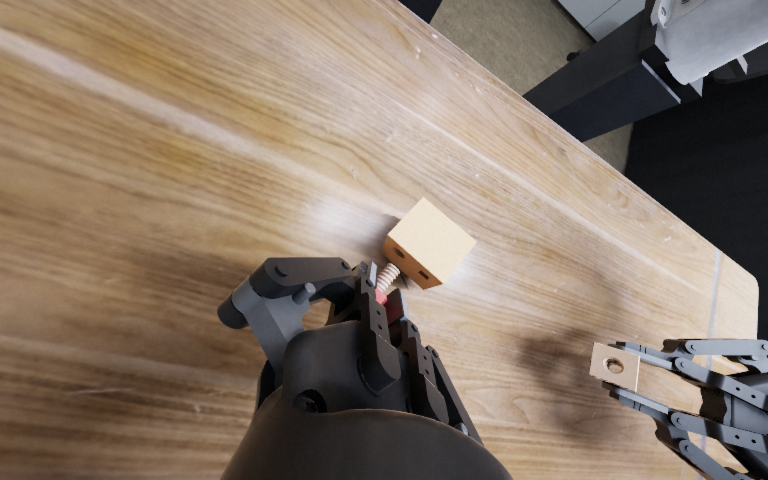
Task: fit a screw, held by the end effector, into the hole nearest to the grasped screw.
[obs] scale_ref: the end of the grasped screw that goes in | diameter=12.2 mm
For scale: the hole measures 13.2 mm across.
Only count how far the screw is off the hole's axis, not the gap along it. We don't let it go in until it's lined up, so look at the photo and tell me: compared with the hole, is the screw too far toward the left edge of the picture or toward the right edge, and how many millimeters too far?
Toward the right edge, 5.8 mm
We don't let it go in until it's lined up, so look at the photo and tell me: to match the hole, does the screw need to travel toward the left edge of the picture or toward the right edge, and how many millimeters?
Toward the left edge, 5.8 mm
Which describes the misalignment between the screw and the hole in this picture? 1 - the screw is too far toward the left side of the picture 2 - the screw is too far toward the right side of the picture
2
